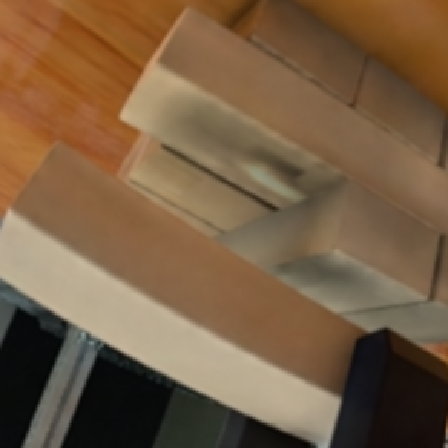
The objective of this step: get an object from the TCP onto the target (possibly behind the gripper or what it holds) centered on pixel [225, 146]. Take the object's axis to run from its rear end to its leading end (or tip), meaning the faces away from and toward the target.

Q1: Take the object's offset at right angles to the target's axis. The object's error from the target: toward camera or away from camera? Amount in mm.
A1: Away from camera, 4.2 mm.
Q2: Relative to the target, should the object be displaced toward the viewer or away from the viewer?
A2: Toward the viewer
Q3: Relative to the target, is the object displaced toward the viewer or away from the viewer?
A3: Away from the viewer
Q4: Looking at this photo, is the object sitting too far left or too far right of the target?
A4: It's sitting too far right.
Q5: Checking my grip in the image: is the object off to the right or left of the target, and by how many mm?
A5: Right, 9.1 mm
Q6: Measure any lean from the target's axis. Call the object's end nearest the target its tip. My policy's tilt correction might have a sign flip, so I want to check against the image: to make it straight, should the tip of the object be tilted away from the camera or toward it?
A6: The tip should be tilted toward the camera.
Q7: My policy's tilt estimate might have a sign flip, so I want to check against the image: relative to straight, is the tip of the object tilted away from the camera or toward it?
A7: The tip is tilted away from the camera.
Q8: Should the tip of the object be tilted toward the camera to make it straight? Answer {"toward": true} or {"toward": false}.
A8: {"toward": true}
